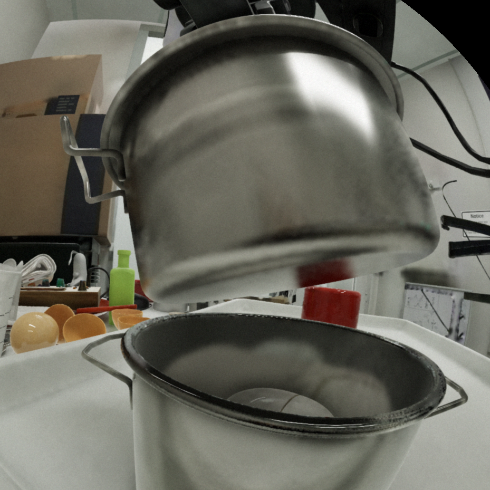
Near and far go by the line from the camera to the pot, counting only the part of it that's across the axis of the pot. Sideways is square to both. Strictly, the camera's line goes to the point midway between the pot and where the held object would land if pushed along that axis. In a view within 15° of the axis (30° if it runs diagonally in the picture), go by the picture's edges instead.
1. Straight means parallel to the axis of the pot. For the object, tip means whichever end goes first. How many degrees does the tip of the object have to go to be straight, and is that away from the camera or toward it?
4.3°, away from the camera

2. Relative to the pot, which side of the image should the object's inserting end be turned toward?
Left

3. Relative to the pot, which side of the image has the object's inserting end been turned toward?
Right

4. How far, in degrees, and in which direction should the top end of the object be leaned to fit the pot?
15.4° to the right
